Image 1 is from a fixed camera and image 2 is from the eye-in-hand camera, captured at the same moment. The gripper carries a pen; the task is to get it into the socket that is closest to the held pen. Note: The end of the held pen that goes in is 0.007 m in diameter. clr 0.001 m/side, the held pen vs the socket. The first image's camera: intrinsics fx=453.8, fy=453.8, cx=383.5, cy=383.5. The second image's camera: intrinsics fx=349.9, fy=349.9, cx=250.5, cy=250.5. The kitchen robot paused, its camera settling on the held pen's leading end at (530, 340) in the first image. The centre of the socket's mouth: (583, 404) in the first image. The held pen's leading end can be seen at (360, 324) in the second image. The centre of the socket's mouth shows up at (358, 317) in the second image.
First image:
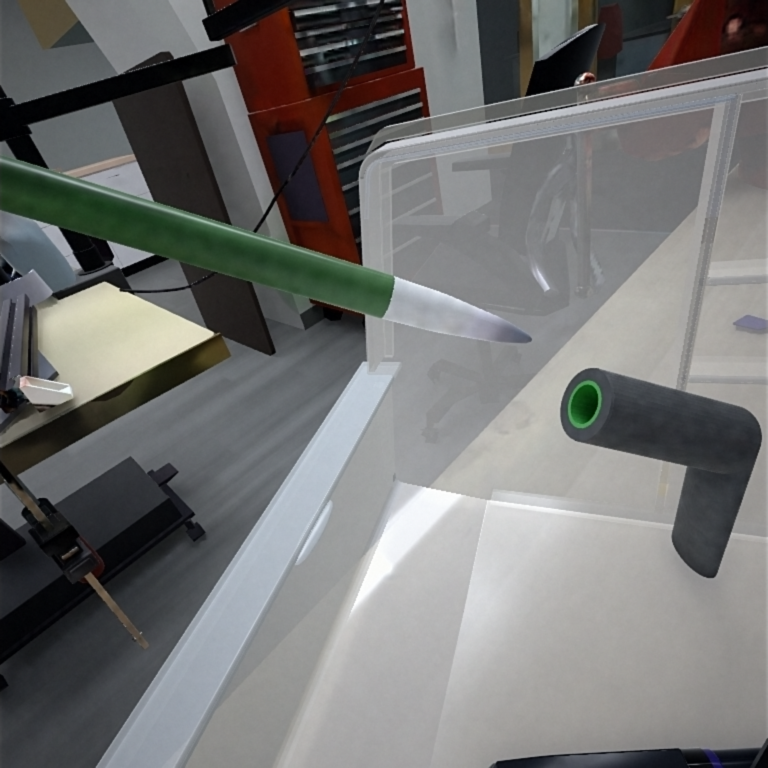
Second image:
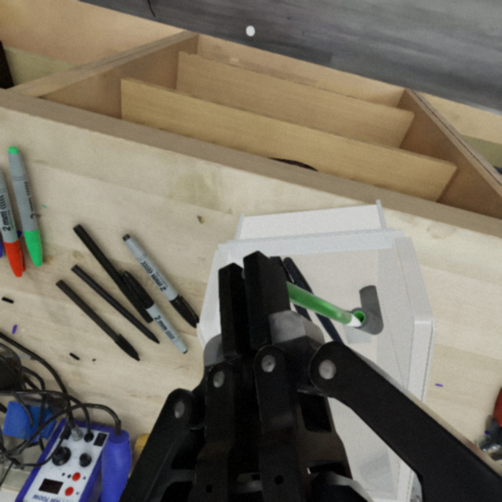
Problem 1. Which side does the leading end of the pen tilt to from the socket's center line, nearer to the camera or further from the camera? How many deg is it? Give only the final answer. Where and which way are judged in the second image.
Further, 1.4 degrees
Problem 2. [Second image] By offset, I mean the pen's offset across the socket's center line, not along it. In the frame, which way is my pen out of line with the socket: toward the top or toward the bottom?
bottom
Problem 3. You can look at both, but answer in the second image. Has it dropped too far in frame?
Yes
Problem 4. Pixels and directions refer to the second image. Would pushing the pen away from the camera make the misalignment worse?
No
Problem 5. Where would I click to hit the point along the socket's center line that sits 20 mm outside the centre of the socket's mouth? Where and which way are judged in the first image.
(503, 384)
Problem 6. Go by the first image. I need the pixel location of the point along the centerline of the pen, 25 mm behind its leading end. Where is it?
(419, 307)
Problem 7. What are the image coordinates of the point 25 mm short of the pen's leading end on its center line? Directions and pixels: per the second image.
(349, 319)
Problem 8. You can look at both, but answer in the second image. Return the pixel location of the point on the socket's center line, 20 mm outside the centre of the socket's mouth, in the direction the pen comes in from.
(349, 313)
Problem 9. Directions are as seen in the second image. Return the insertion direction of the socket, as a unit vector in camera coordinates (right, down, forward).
[0.57, 0.31, 0.76]
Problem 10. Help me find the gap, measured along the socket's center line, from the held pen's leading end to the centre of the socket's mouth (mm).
16.6 mm
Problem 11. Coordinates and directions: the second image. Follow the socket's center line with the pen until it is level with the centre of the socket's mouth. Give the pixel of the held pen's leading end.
(367, 327)
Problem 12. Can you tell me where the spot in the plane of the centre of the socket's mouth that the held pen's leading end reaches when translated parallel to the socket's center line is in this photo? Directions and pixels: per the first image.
(598, 358)
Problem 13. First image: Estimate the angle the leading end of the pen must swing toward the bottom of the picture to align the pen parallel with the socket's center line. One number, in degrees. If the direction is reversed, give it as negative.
-1.1
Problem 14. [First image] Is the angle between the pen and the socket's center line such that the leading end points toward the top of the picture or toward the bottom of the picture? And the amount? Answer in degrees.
Down, 1.1 degrees
